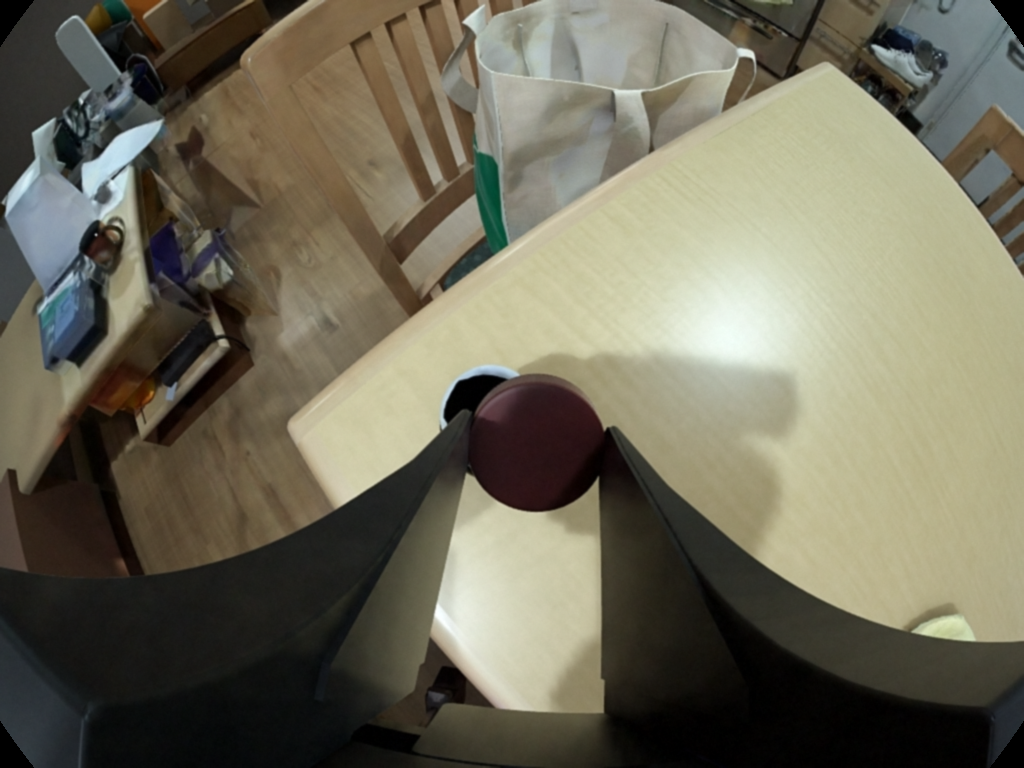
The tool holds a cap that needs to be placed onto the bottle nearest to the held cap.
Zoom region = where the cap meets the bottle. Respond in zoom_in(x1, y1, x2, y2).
zoom_in(400, 280, 730, 610)
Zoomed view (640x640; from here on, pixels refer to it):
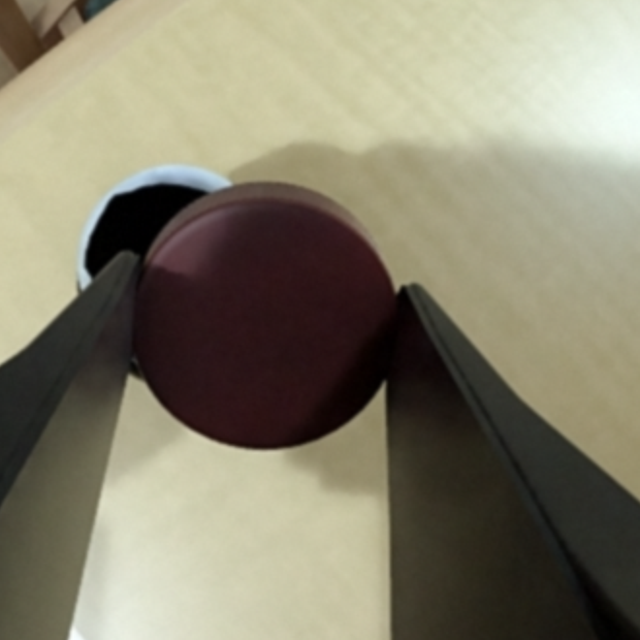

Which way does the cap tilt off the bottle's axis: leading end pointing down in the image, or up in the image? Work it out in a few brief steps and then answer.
Leading end at (264, 307)
10 mm back along its center line: (265, 329)
If it were straight, that would be at (264, 297)
The difference has a component of 30.9 px down in the image
At about 6.73 px/mm, that's 30.9 / 6.73 = 4.6 mm
Its back end leans asin(4.6 / 10) = 27° that way, so its leading end points up in the image
Answer: Up

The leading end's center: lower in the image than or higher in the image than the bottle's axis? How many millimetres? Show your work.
Leading end at (264, 307), bottle at (172, 258)
Gap along the axis ≈ 17.8 mm
Pushed straight on, it lands at (264, 320)
Its miss has a component of 63.2 px down in the image
Scale that way ≈ 5.43 px/mm
Offset = 63.2 / 5.43 = 11.6 mm
Answer: Lower, 11.6 mm
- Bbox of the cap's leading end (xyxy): [137, 181, 391, 420]
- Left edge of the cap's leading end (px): (137, 308)
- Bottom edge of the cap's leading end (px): (265, 421)
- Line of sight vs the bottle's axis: 13 degrees
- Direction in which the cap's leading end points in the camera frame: [0.05, -0.21, 0.98]
